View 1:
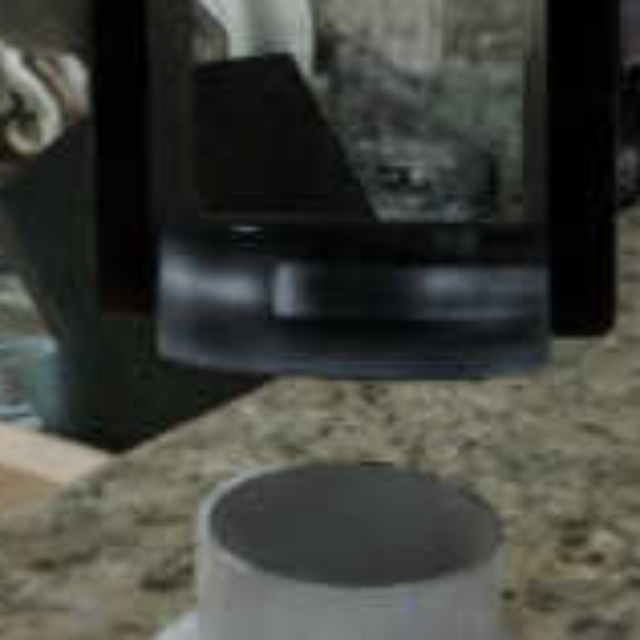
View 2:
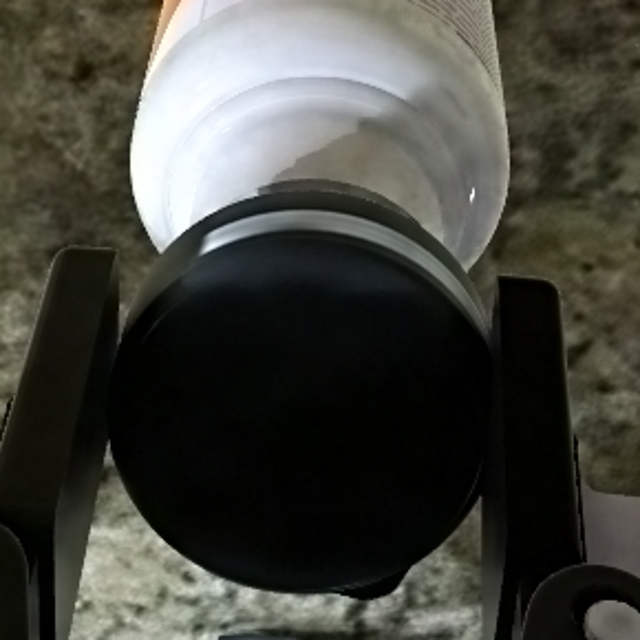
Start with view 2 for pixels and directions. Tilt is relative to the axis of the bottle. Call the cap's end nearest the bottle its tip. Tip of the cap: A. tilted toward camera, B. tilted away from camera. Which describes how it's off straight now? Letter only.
B

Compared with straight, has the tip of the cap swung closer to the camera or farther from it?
farther

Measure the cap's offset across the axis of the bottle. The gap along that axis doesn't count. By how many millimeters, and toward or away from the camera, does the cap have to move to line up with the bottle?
3.6 mm away from the camera.

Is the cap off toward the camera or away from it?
toward
